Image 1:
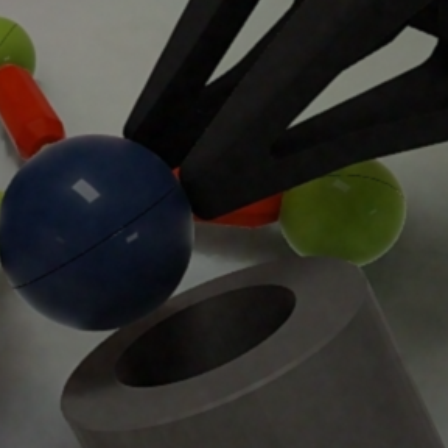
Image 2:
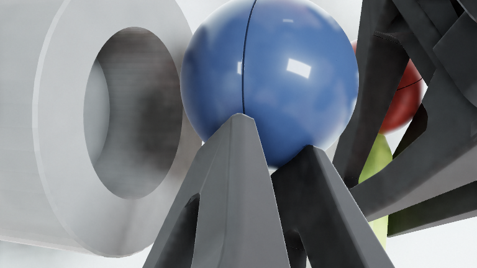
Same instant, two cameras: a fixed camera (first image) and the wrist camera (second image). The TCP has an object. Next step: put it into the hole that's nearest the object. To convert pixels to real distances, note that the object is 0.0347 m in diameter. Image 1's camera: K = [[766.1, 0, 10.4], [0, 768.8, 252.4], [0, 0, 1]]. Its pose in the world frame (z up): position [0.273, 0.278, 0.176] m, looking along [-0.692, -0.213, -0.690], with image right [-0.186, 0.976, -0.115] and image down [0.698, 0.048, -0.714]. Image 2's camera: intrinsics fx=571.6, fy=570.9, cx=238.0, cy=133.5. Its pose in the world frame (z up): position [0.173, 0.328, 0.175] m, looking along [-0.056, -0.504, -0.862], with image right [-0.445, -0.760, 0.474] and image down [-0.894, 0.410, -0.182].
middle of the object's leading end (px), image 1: [145, 314]
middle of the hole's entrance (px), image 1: [201, 333]
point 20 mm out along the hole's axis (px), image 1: [153, 237]
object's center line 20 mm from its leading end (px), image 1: [85, 220]
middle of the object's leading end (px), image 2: [187, 82]
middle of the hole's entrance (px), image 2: [139, 113]
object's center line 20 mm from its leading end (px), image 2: [281, 82]
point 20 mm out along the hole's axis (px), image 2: [227, 116]
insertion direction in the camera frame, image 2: [-0.91, -0.04, 0.41]
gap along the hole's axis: 8.7 mm
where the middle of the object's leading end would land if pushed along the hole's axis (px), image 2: [151, 81]
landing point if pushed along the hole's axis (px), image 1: [167, 355]

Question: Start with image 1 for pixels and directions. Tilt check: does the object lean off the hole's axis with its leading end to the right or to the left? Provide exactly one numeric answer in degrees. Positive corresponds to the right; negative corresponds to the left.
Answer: 6

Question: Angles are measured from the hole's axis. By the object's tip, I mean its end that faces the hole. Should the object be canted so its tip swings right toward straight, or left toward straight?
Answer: Left

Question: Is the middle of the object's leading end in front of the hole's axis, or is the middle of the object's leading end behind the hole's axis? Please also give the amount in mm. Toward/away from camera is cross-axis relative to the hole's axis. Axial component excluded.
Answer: 2.9 mm in front

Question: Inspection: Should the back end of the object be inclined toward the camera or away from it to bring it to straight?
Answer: The back end should be inclined 3° toward the camera.

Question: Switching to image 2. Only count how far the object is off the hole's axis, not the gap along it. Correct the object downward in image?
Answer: Yes

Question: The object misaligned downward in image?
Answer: No

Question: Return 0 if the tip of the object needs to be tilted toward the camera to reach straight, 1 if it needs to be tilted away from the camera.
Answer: 1
